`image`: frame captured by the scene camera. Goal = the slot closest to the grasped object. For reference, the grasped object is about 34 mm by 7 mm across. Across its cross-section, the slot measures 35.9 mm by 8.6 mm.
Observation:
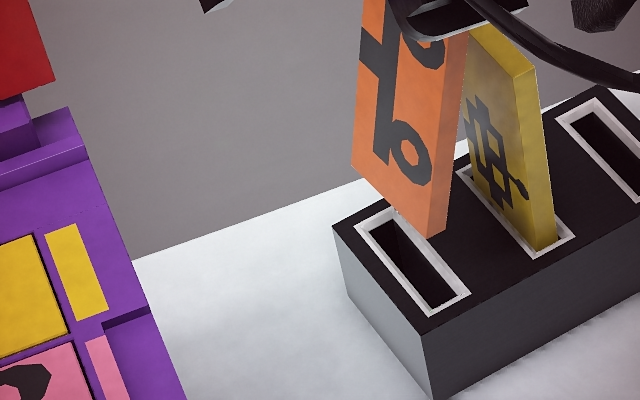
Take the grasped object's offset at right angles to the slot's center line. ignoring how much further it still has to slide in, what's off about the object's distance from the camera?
it's too far

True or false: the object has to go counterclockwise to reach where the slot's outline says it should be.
False.

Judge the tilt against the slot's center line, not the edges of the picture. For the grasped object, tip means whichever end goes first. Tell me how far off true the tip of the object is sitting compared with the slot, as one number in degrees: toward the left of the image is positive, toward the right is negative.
12°

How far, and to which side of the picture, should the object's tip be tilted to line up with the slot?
12° to the right
